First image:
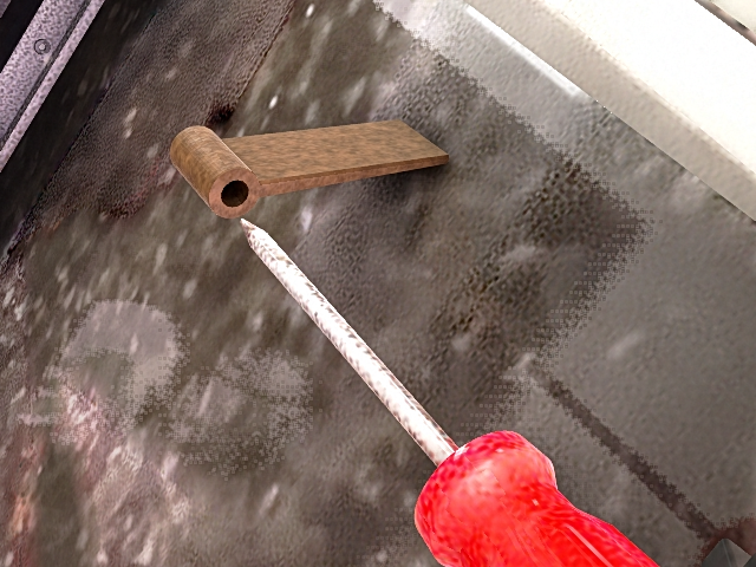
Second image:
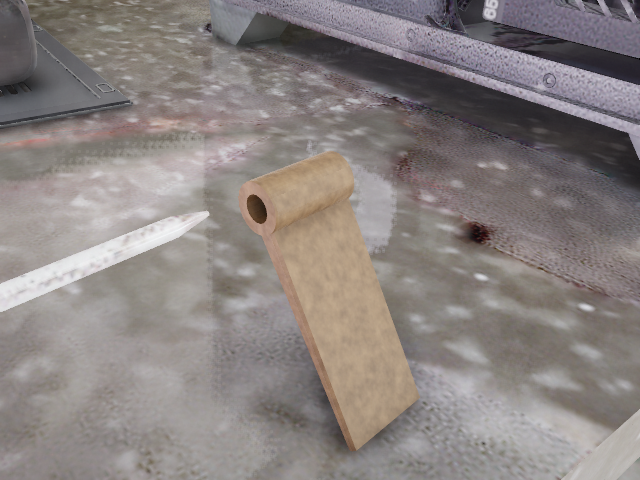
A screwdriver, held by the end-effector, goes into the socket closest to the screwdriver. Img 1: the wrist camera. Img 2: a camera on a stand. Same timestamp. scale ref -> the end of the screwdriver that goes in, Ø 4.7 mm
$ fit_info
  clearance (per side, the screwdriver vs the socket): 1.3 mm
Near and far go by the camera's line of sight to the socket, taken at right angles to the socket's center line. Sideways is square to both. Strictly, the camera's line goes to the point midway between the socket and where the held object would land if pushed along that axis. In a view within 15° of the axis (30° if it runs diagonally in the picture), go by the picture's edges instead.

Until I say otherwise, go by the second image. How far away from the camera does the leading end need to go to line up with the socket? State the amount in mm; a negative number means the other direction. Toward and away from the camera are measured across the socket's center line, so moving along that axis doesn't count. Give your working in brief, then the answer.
The second image: leading end at (207, 213), socket at (256, 209)
The first image: leading end at (242, 221), socket at (234, 193)
Let g be the gap along the axis, d the offset away from the second image's camera, and s the offset downward in the second image
s ≈ -3.4 mm
In the second image it looks 10.3 mm out along the axis: 0.83 g + 0.56 d + 0.01 s = 10.3
In the first image it looks -3.0 mm across the axis (right is positive): -0.58 d + 0.81 s = -3.0
Solving: g = 12.2 mm, d = 0.4 mm
=> -0.4
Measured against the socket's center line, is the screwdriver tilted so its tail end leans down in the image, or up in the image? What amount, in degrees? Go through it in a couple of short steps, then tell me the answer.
Leading end at (207, 213)
30 mm back along its center line: (81, 264)
If it were straight, that would be at (81, 263)
The difference has a component of 0.1 px up in the image
At about 5.21 px/mm, that's 0.1 / 5.21 = 0.0 mm
Its tail end leans asin(0.0 / 30) = 0° that way
=> 0°
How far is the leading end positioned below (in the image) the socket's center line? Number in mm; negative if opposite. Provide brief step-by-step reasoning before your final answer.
Leading end at (207, 213), socket at (256, 209)
Gap along the axis ≈ 12.3 mm
Pushed straight in, it lands at (250, 196)
Its miss has a component of 14.5 px up in the image
Scale that way ≈ 4.3 px/mm
Offset = 14.5 / 4.3 = 3.4 mm
=> -3.4
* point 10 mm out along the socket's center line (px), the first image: (251, 212)
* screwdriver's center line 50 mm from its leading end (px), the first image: (346, 342)
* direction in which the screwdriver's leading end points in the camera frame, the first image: [-0.51, -0.52, 0.69]
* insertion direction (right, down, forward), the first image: [-0.51, -0.51, 0.70]
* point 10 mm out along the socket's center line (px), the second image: (222, 223)
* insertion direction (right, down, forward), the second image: [0.70, -0.35, 0.62]
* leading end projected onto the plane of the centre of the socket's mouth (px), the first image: (221, 197)
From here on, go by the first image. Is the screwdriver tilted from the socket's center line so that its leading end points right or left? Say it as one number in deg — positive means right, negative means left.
1
